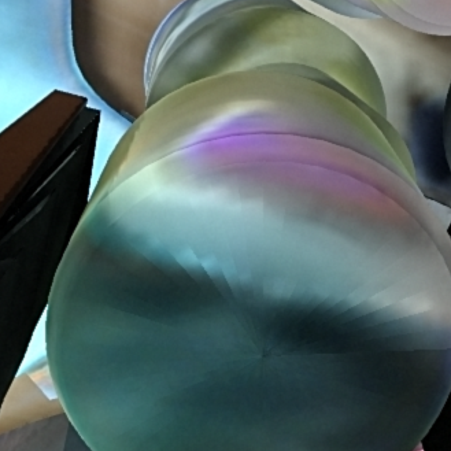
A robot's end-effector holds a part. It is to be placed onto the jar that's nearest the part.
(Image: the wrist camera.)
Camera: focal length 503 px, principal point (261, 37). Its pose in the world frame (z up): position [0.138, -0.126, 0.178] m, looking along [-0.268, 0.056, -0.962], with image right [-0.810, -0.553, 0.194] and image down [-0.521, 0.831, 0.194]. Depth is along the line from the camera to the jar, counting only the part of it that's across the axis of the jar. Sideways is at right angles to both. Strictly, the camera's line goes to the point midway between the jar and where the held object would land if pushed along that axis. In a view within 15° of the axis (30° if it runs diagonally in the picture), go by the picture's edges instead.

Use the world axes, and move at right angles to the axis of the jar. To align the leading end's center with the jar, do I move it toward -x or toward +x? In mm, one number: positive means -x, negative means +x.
9.9

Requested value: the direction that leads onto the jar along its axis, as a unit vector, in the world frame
[0.00, 0.00, -1.00]

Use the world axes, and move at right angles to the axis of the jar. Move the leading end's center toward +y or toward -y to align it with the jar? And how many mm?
-y, 5.5 mm

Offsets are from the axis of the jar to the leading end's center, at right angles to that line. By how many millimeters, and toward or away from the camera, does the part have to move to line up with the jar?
5.2 mm away from the camera.

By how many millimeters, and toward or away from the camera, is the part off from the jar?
5.2 mm toward the camera.

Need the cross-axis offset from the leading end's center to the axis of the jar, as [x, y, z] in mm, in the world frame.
[-9.9, -5.5, 0.0]

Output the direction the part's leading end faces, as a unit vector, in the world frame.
[-0.11, -0.09, -0.99]

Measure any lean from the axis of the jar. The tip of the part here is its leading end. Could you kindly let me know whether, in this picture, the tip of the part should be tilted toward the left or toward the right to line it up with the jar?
The tip should be tilted toward the left.

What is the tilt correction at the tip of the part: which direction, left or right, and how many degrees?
Left, 8.0°
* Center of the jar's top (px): (311, 202)
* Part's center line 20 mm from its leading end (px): (258, 335)
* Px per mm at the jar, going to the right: 6.0
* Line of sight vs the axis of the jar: 33.8°
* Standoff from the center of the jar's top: 7.3 mm
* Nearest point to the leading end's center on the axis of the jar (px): (325, 227)
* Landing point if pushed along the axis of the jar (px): (244, 203)
